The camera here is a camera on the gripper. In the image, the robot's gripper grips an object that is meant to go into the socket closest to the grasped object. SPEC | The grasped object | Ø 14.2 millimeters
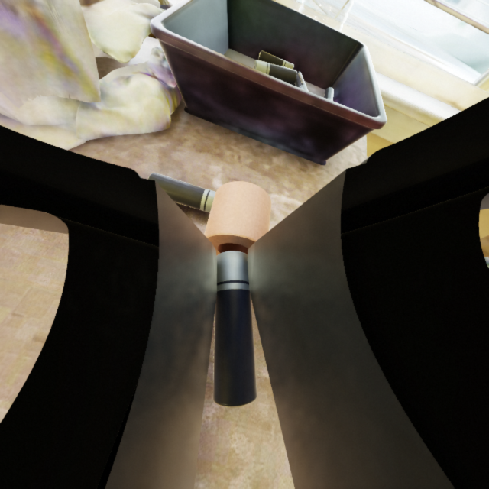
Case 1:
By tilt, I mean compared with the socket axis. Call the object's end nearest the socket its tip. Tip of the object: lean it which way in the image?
Right

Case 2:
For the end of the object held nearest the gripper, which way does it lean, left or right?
right

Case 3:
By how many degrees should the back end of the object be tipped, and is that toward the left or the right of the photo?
10.6°, toward the left.
